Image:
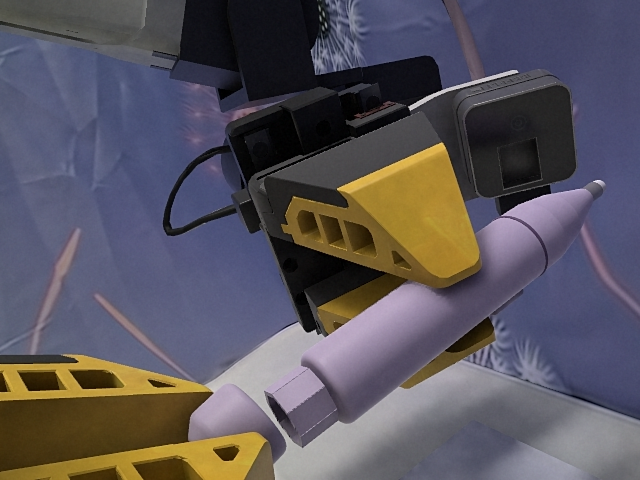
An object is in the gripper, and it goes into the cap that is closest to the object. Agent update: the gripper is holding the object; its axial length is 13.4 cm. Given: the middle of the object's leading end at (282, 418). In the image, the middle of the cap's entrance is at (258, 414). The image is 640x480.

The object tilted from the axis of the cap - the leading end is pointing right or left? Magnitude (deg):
9 degrees left
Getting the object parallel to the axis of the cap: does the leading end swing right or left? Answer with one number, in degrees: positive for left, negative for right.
-9
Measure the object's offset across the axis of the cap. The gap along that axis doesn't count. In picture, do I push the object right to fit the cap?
No
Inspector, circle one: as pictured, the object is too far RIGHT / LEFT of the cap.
Right
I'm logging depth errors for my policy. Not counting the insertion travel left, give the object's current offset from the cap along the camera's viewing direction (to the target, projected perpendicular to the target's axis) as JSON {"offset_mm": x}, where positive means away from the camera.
{"offset_mm": 4.8}
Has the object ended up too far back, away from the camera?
Yes
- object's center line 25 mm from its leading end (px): (359, 362)
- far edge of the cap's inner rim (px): (254, 418)
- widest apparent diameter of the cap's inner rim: 77 px
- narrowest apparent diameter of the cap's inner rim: 11 px
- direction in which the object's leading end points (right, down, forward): [-0.79, 0.47, -0.39]
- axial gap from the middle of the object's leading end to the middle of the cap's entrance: 4.3 mm
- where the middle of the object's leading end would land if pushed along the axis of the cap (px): (270, 431)
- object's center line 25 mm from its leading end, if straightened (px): (349, 350)
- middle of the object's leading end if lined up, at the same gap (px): (271, 401)
